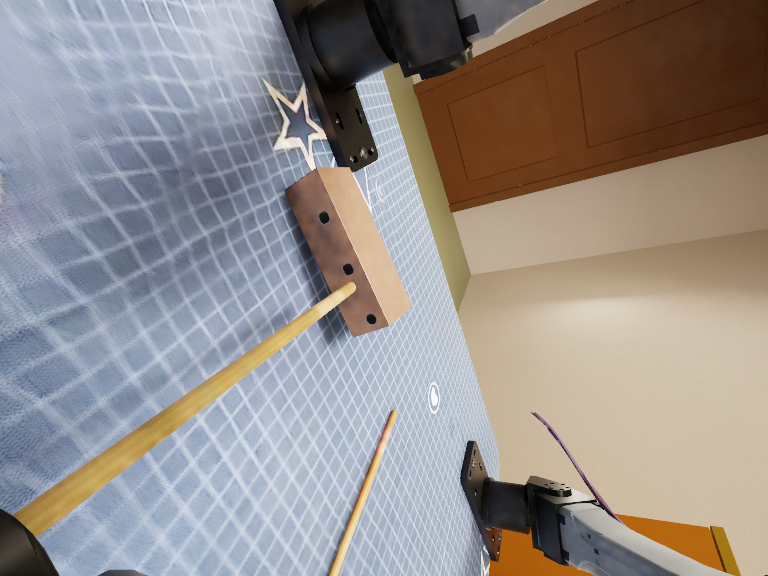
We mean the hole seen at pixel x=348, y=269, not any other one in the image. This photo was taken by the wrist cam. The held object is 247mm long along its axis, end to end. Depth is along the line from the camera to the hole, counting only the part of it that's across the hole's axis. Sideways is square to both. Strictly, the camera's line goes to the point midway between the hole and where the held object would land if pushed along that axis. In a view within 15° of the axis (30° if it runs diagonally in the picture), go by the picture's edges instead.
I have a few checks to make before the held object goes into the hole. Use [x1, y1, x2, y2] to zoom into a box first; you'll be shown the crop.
[320, 220, 420, 320]
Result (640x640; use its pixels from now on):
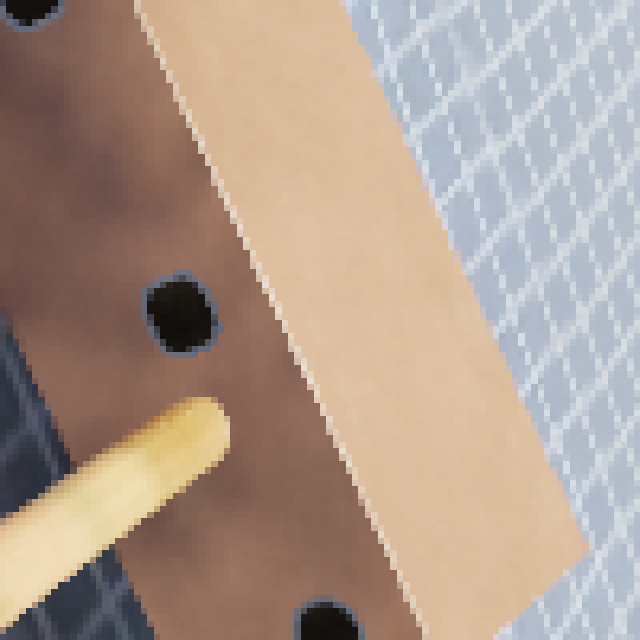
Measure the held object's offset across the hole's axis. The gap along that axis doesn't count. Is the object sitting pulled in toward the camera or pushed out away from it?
Pulled in toward the camera, 11.0 mm.
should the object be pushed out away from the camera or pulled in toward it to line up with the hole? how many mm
pushed out away from the camera, 11.0 mm
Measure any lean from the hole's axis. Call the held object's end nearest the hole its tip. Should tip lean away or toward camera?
toward
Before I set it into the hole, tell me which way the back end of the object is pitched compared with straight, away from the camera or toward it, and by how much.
Toward the camera by 9.8°
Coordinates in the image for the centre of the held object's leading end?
[204, 424]
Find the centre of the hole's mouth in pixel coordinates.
[180, 315]
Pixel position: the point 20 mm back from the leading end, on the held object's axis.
[128, 480]
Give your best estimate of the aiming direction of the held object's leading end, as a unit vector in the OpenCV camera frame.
[0.27, -0.26, 0.93]
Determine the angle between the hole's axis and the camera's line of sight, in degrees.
34.9
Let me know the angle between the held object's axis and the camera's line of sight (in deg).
26.1
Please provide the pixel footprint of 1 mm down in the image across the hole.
9.0
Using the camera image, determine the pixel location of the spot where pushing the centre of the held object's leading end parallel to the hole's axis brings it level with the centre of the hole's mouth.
[301, 371]
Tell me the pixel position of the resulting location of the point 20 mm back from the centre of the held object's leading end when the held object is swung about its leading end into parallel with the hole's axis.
[96, 484]
